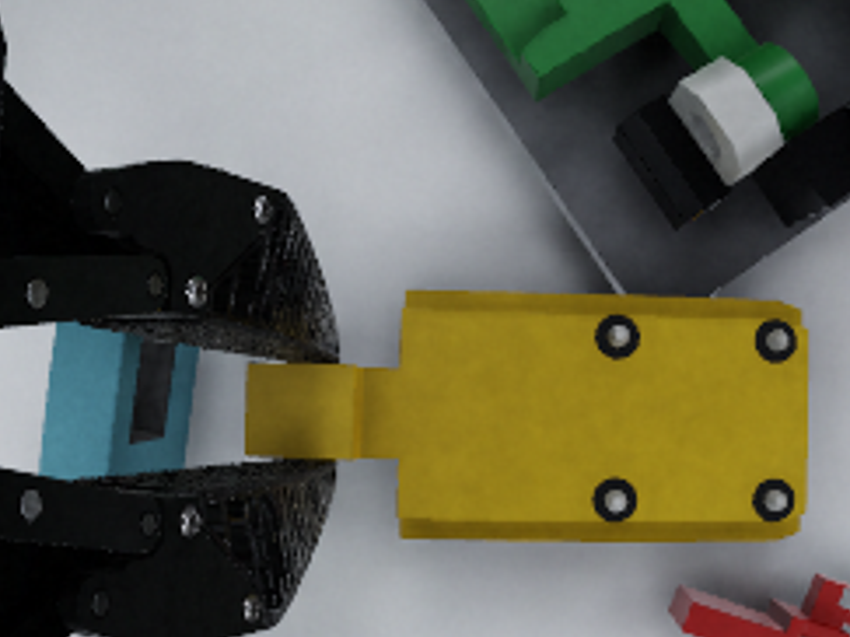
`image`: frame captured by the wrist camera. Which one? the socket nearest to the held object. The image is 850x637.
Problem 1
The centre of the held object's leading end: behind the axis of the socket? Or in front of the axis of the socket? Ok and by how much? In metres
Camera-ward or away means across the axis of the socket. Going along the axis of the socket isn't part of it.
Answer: Hard to tell from this view: somewhere between 0.0110 m in front and 0.0010 m in front. A closer look or another angle would help.
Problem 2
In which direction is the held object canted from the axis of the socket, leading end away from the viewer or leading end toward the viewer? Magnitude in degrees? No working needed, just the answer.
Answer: away, 2°
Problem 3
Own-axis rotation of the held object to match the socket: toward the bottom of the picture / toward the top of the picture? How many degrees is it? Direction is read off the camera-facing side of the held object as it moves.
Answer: down, 3°
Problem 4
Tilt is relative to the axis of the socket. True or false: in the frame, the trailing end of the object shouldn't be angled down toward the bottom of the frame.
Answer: False
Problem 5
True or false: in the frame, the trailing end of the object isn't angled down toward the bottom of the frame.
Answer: True
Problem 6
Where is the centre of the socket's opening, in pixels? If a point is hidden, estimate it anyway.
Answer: [153, 389]
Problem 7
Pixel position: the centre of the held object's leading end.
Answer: [257, 409]
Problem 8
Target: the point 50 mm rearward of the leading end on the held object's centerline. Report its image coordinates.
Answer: [479, 415]
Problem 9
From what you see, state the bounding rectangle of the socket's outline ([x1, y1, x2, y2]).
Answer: [130, 340, 175, 440]
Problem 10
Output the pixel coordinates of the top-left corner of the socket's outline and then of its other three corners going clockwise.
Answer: [143, 340], [175, 343], [163, 434], [130, 440]
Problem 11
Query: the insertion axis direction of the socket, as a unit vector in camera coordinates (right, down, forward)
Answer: [-0.98, -0.15, -0.13]
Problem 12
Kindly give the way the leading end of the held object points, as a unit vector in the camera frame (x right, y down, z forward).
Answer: [-0.99, -0.02, -0.12]
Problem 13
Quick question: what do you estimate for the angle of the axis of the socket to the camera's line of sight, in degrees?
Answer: 69°
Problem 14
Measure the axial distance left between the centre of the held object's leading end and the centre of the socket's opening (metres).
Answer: 0.0267 m
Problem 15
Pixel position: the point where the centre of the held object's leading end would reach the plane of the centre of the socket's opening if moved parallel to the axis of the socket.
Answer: [148, 390]
